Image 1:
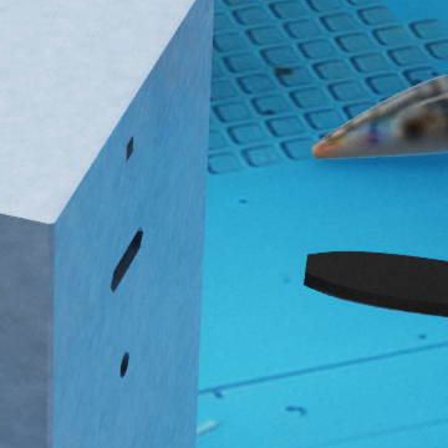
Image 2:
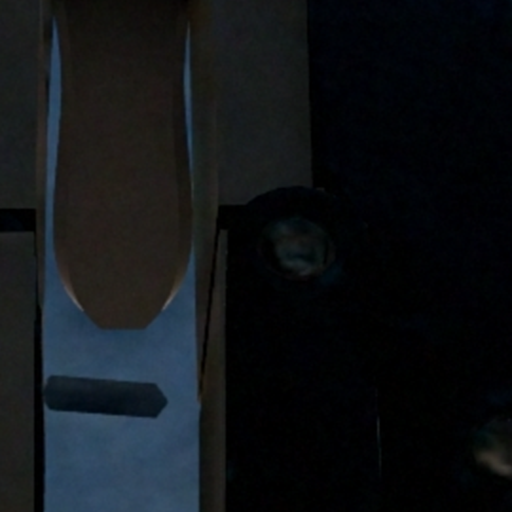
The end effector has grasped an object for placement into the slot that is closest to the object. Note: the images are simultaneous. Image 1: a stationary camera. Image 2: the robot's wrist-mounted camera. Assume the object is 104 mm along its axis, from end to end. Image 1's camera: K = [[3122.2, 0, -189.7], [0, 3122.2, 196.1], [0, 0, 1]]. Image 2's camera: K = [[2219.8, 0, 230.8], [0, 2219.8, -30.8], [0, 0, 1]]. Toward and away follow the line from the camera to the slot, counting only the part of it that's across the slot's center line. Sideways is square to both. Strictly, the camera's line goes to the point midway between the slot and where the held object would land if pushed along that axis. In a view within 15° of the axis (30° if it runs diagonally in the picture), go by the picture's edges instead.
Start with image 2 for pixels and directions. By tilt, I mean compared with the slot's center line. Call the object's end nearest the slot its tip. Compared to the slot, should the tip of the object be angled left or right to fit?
Left.
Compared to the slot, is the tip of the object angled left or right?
Right.
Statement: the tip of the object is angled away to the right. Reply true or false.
true
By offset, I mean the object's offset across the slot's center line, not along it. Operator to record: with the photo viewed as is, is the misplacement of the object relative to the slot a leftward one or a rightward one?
Leftward
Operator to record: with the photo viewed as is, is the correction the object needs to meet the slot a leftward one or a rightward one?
Rightward
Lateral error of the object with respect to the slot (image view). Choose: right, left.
Left
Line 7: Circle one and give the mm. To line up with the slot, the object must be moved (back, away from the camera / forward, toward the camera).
Back, away from the camera, 3.4 mm
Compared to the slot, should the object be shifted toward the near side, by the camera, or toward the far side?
Toward the far side, 3.4 mm.
